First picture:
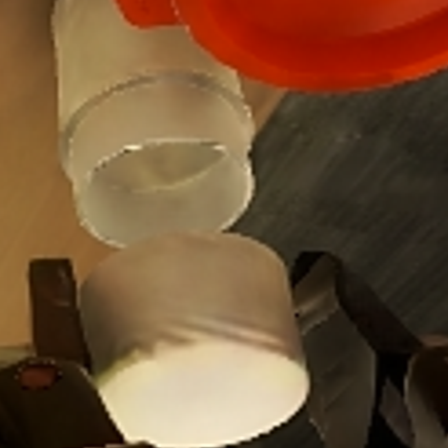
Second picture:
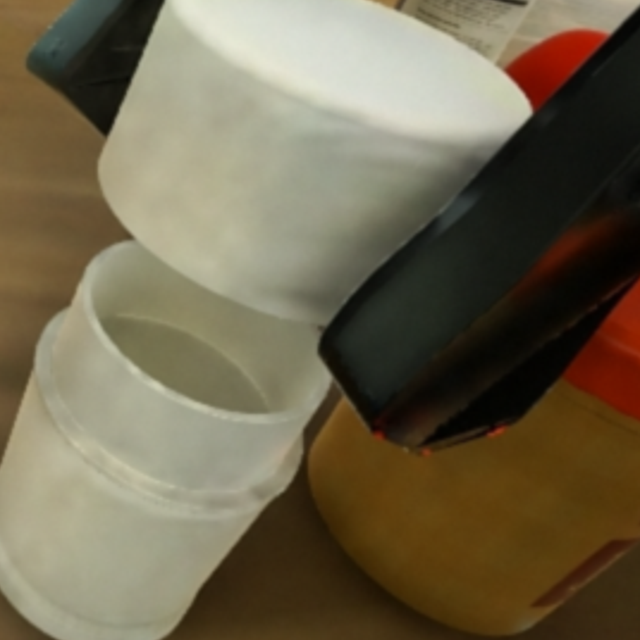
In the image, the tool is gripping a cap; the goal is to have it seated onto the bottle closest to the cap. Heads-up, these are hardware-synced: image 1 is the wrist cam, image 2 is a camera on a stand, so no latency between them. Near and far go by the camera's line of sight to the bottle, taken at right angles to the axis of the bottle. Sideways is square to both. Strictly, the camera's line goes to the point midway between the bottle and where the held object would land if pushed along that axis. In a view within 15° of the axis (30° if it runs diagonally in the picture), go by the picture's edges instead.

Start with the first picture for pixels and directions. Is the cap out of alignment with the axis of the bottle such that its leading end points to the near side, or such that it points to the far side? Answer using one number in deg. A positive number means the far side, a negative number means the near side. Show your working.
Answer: If it were straight, the cap would be seen about 57° from end-on
It's seen about 57° from end-on
Its back end leans 57 - 57 = 0°
=> 0

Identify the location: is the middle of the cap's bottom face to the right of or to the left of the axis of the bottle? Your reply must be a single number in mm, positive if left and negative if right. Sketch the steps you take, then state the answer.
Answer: Leading end at (181, 293), bottle at (164, 199)
Gap along the axis ≈ 16.9 mm
Pushed straight on, it lands at (168, 210)
Its miss has a component of 2.4 px right
Scale that way ≈ 6.05 px/mm
Offset = 2.4 / 6.05 = 0.4 mm
=> -0.4

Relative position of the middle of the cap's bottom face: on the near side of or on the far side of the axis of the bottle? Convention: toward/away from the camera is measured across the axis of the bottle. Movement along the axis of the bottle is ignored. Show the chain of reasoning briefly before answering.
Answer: The first picture: leading end at (181, 293), bottle at (164, 199)
The second picture: leading end at (255, 212), bottle at (206, 318)
Let g be the gap along the axis, d the offset away from the first picture's camera, and s the offset to the right in the first picture
s ≈ 0.4 mm
In the first picture it looks 15.2 mm out along the axis: 0.78 g + 0.63 d = 15.2
In the second picture it looks 11.8 mm out along the axis: 0.81 g - 0.56 d - 0.18 s = 11.8
Solving: g = 16.9 mm, d = 3.2 mm
=> far side
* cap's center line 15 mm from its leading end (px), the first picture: (194, 375)
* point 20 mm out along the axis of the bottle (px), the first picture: (179, 298)
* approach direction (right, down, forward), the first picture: [-0.02, -0.80, 0.60]
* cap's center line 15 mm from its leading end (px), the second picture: (322, 83)
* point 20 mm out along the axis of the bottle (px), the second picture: (280, 178)
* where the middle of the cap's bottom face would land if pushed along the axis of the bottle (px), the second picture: (193, 330)
